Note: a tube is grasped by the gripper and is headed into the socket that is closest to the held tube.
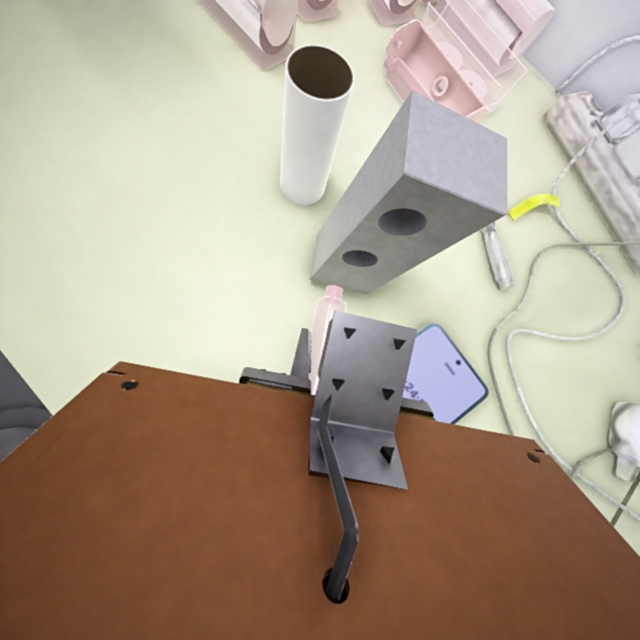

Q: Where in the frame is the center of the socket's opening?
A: (359, 259)

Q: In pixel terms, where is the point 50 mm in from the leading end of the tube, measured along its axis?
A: (320, 363)

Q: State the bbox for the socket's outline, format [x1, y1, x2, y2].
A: [341, 250, 378, 266]

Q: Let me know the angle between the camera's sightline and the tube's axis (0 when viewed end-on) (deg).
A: 71 deg

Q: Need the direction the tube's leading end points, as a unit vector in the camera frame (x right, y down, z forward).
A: [0.19, -0.96, 0.21]

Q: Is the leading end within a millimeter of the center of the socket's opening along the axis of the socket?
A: No

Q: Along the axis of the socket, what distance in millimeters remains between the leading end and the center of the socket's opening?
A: 20.7 mm

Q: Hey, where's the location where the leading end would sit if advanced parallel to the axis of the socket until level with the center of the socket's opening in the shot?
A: (338, 259)

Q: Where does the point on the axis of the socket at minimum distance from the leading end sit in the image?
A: (355, 288)

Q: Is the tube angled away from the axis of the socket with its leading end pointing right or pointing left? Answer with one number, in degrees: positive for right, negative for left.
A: 2

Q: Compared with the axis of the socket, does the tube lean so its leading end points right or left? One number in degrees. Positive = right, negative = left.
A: 2

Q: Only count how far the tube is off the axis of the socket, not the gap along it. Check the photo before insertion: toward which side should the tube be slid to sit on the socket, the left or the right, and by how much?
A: The right, 13.6 mm

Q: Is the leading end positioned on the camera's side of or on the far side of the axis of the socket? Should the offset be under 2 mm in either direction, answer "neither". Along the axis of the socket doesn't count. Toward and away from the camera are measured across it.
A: Far side

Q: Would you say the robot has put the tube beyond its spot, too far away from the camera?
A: Yes
